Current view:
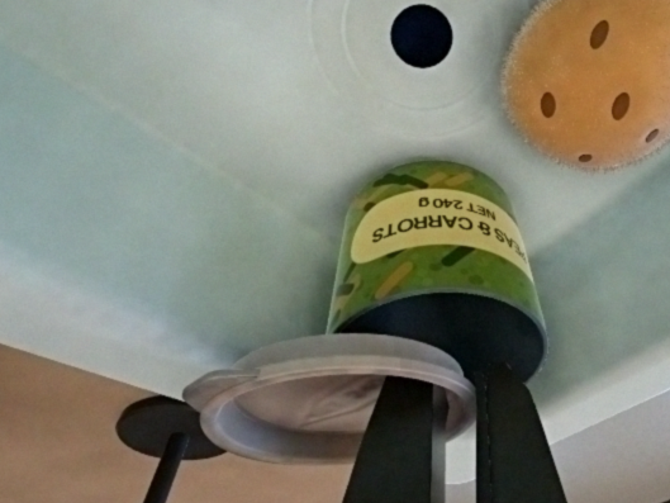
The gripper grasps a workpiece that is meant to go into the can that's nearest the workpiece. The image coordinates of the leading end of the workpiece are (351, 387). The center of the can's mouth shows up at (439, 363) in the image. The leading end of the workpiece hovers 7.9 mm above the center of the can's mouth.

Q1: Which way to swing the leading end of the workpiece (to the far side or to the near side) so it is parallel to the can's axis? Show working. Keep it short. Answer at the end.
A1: Leading end at (351, 387)
10 mm back along its center line: (348, 428)
If it were straight, that would be at (347, 426)
The difference has a component of 2.8 px to the far side
At about 2.02 px/mm, that's 2.8 / 2.02 = 1.4 mm
Its rear end leans asin(1.4 / 10) = 8° that way, so its leading end points to the near side
Final answer: far side
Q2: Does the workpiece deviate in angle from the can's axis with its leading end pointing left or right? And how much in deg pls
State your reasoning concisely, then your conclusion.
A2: Leading end at (351, 387)
10 mm back along its center line: (348, 428)
If it were straight, that would be at (347, 426)
The difference has a component of 1.3 px right
At about 4.29 px/mm, that's 1.3 / 4.29 = 0.3 mm
Its rear end leans asin(0.3 / 10) = 2° that way, so its leading end points left
Final answer: left, 2°
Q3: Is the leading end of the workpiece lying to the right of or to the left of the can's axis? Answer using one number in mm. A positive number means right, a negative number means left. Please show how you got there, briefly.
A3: Leading end at (351, 387), can at (439, 363)
Gap along the axis ≈ 7.9 mm
Pushed straight in, it lands at (354, 360)
Its miss has a component of 84.8 px left
Scale that way ≈ 3.68 px/mm
Offset = 84.8 / 3.68 = 23.0 mm
Final answer: -23.0
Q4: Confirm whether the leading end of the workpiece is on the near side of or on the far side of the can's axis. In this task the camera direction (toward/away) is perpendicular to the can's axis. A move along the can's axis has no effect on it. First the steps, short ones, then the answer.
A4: Leading end at (351, 387), can at (439, 363)
Gap along the axis ≈ 7.9 mm
Pushed straight in, it lands at (354, 360)
Its miss has a component of 5.5 px to the near side
Scale that way ≈ 2.07 px/mm
Offset = 5.5 / 2.07 = 2.7 mm
Final answer: near side
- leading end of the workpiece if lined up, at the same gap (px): (440, 389)
